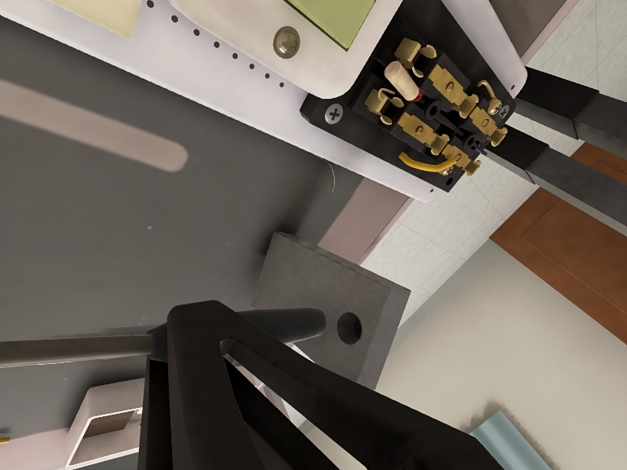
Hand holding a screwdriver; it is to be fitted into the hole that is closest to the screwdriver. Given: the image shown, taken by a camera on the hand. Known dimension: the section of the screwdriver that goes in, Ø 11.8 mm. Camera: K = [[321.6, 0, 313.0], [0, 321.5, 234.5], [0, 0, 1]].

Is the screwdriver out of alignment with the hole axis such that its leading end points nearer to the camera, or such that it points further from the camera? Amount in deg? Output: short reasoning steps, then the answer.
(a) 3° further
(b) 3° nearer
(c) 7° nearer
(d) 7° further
Leading end at (318, 321)
50 mm back along its center line: (202, 334)
If it were straight, that would be at (198, 324)
The difference has a component of 4.8 px nearer to the camera
At about 1.66 px/mm, that's 4.8 / 1.66 = 2.9 mm
Its tail end leans asin(2.9 / 50) = 3° that way, so its leading end points further from the camera
Answer: a
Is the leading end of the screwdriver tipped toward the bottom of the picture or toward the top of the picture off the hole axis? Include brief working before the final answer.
Leading end at (318, 321)
50 mm back along its center line: (202, 334)
If it were straight, that would be at (198, 324)
The difference has a component of 10.2 px toward the bottom of the picture
At about 3.67 px/mm, that's 10.2 / 3.67 = 2.8 mm
Its tail end leans asin(2.8 / 50) = 3° that way, so its leading end points toward the top of the picture
Answer: Up
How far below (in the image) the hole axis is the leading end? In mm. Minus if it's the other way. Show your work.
Leading end at (318, 321), hole at (348, 328)
Gap along the axis ≈ 20.8 mm
Pushed straight in, it lands at (351, 320)
Its miss has a component of 7.9 px toward the top of the picture
Scale that way ≈ 2.36 px/mm
Offset = 7.9 / 2.36 = 3.3 mm
Answer: -3.3
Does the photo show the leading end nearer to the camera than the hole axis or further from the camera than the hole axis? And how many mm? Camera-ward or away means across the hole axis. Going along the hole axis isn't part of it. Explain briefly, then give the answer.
Leading end at (318, 321), hole at (348, 328)
Gap along the axis ≈ 20.8 mm
Pushed straight in, it lands at (351, 320)
Its miss has a component of 3.4 px nearer to the camera
Scale that way ≈ 1.78 px/mm
Offset = 3.4 / 1.78 = 1.9 mm
Answer: 1.9 mm nearer
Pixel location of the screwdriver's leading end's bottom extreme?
(319, 333)
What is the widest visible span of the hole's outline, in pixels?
33
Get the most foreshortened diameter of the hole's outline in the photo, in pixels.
25
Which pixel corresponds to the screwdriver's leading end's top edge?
(317, 308)
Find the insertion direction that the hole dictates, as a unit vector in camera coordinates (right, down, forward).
[0.71, 0.16, 0.69]
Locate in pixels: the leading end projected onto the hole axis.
(315, 330)
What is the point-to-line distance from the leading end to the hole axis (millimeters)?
3.8
